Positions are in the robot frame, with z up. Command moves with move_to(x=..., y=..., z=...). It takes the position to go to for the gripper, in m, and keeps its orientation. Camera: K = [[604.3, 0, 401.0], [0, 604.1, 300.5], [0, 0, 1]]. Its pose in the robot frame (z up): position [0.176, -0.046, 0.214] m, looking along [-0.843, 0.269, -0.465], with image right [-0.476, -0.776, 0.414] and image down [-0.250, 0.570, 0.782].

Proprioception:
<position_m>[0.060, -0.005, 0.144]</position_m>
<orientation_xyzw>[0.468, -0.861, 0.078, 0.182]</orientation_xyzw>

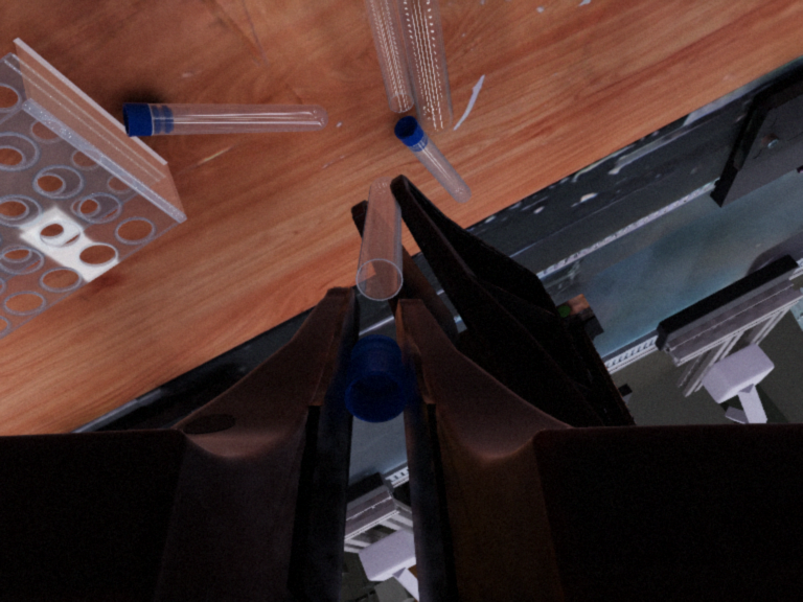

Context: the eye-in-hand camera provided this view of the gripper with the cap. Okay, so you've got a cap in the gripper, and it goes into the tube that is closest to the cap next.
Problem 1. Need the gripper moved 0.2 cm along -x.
move_to(x=0.058, y=-0.005, z=0.144)
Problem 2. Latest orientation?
[0.468, -0.861, 0.078, 0.182]
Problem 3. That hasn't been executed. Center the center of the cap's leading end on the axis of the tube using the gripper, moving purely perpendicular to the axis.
move_to(x=0.063, y=-0.008, z=0.142)
